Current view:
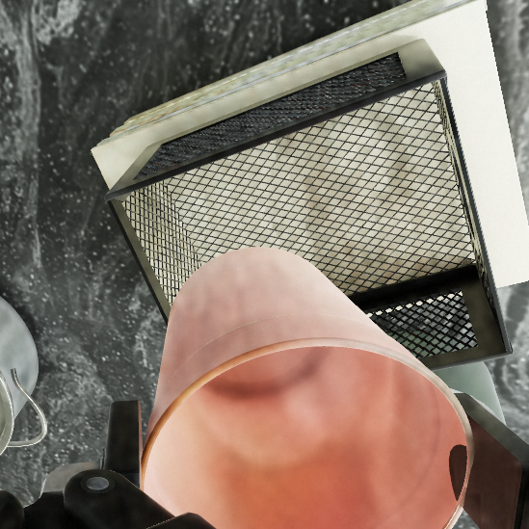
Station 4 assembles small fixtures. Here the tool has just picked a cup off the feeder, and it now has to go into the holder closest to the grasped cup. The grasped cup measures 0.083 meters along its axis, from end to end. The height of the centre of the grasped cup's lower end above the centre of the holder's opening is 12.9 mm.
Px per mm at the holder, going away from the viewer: 2.6
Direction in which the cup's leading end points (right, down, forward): [-0.02, -0.42, 0.91]

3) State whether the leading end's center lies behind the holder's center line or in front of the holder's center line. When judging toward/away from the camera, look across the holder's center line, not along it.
Behind

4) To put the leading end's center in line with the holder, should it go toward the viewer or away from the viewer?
Toward
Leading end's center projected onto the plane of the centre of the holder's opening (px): x=256, y=305
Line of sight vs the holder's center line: 27 deg

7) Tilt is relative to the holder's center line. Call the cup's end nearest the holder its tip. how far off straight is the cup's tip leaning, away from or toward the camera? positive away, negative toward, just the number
+7°
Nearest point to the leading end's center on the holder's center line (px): x=303, y=293
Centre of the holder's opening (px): x=305, y=274

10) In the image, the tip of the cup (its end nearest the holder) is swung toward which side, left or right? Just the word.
left

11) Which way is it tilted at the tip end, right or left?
left
